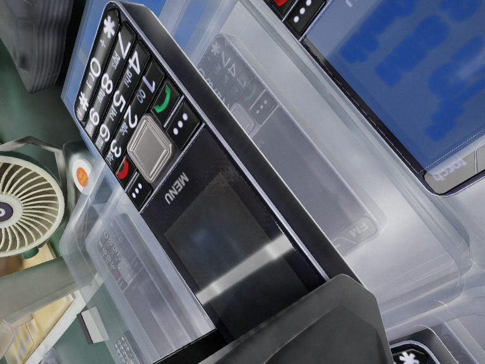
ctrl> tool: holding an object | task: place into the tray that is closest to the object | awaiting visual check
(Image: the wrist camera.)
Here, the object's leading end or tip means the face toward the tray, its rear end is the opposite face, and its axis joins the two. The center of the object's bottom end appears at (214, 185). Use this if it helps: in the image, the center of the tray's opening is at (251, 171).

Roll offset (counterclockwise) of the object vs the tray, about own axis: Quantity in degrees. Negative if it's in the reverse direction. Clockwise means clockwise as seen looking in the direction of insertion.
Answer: -2.1
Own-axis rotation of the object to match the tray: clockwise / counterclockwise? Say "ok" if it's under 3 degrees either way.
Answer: ok
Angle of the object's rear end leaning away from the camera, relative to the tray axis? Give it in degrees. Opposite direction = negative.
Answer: -0.7
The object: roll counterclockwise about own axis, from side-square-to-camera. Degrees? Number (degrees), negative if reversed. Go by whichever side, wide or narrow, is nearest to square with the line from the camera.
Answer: 17.0
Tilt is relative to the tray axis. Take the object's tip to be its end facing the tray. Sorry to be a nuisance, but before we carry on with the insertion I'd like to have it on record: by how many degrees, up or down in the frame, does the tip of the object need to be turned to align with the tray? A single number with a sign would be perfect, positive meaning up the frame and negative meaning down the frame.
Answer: -4.4°
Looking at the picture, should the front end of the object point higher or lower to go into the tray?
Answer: lower
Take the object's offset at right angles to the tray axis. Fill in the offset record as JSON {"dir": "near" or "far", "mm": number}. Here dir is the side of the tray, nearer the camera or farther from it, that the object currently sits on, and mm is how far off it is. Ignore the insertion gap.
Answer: {"dir": "near", "mm": 3.3}
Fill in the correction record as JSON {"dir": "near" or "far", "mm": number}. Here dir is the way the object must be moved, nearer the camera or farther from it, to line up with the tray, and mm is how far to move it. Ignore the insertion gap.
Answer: {"dir": "far", "mm": 3.3}
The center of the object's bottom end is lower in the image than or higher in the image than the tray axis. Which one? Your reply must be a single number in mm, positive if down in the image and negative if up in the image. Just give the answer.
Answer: 0.9
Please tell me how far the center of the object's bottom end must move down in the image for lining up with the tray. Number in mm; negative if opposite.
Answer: -0.9
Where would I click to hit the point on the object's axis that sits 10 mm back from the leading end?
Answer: (193, 194)
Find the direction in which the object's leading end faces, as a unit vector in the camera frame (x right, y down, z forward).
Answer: [0.59, -0.28, 0.76]
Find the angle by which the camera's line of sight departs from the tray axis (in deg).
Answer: 39.0 degrees
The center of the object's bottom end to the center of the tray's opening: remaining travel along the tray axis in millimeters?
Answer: 25.6 mm
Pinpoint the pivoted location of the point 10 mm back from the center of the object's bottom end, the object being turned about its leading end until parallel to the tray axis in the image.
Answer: (192, 192)
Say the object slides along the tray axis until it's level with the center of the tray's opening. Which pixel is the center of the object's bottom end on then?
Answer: (258, 171)
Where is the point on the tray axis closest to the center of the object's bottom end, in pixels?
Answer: (207, 184)
